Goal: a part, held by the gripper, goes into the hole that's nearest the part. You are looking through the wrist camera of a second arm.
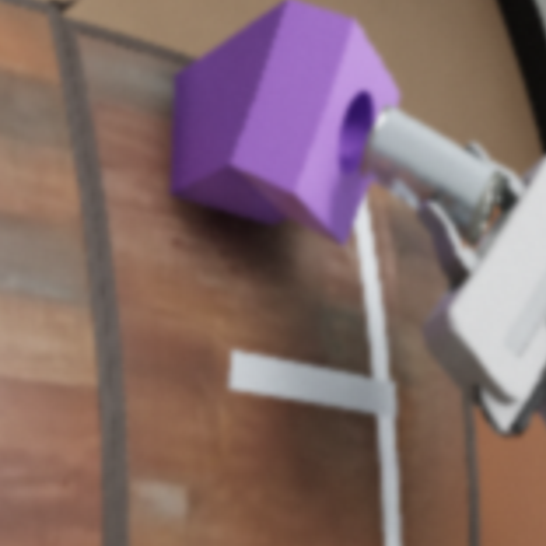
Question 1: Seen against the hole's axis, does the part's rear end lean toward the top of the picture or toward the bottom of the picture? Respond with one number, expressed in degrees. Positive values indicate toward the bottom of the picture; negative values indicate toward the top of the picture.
6
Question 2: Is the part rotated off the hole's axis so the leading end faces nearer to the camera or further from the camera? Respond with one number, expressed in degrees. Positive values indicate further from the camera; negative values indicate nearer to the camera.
-5
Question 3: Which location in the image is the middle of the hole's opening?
[356, 132]
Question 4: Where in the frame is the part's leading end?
[377, 141]
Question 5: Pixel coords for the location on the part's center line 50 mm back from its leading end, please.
[439, 179]
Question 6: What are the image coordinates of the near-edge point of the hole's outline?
[341, 126]
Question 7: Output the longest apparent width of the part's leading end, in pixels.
77 px
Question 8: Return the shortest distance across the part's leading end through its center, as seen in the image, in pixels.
21 px
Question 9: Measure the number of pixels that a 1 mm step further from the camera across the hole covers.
0.5
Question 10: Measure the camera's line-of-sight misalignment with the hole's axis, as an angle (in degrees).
68 degrees
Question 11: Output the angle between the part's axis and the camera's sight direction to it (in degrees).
75 degrees
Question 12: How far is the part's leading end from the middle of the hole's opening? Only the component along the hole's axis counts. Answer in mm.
Unclear from this far: about 0 to 57 mm. A closer look would settle it.
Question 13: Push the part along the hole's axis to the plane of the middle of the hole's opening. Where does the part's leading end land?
[356, 131]
